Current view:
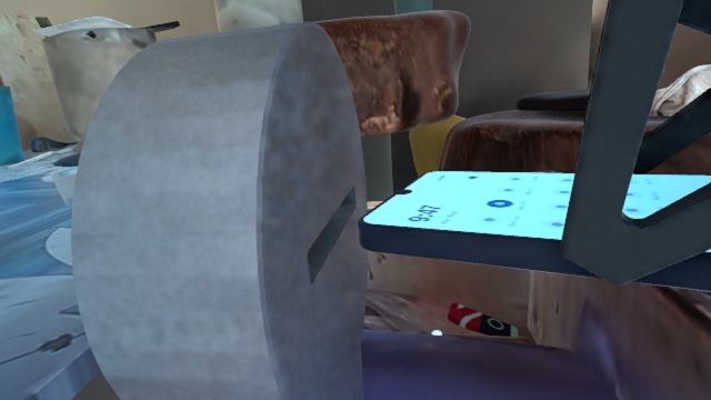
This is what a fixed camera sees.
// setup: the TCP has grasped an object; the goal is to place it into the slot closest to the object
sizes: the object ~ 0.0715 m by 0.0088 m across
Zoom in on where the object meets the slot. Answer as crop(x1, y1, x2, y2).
crop(220, 10, 610, 400)
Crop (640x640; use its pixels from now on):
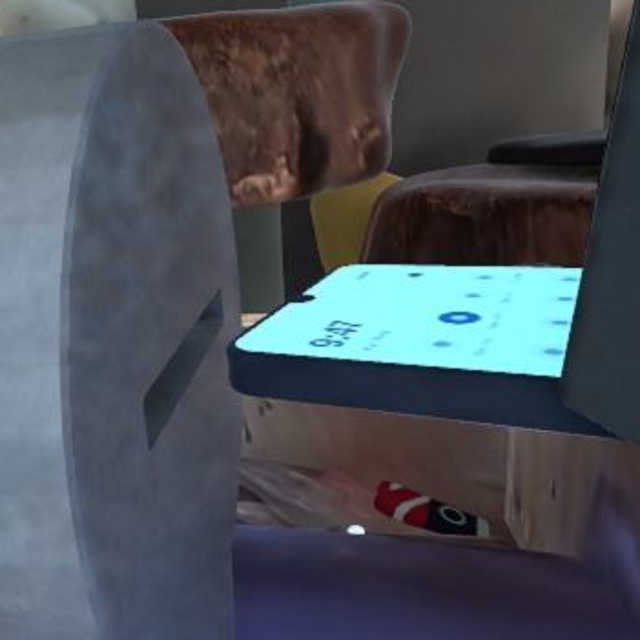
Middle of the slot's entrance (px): (192, 351)
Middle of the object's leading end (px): (286, 316)
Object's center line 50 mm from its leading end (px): (521, 329)
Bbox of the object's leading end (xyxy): [217, 265, 334, 387]
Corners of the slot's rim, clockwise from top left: (220, 286), (224, 322), (149, 453), (142, 398)
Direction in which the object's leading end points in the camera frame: [-0.88, -0.05, 0.48]
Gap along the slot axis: 18.9 mm
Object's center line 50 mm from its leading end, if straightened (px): (517, 308)
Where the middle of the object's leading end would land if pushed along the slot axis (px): (206, 319)
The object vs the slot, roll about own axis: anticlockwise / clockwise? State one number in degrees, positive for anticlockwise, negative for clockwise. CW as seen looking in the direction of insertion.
0
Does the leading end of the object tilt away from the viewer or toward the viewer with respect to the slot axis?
Away
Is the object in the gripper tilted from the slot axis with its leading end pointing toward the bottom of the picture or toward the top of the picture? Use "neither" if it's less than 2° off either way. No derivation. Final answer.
Up
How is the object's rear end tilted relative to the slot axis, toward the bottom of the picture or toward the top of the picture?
Down
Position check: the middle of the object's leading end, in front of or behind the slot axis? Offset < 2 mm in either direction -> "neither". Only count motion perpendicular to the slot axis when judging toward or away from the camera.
Behind
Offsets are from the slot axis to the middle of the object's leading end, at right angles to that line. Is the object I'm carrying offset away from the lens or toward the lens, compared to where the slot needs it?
It's offset away from the lens.
